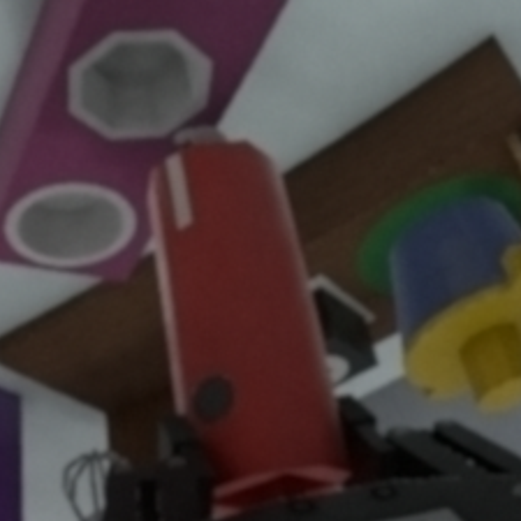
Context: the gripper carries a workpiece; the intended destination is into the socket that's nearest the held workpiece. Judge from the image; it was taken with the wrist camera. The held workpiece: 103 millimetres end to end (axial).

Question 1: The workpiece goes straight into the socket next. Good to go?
Not yet. Swing the workpiece's tail end 6 degrees closer to the camera, pivoting on its leading end. Shift the workpiece 15 mm left and 5 mm closer to the camera. Then push it straight in.
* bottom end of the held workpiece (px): (202, 137)
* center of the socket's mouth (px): (140, 87)
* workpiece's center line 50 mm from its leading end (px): (234, 291)
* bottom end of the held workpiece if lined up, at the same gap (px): (148, 137)
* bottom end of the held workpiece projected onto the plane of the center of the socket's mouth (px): (190, 88)
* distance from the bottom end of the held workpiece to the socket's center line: 16 mm
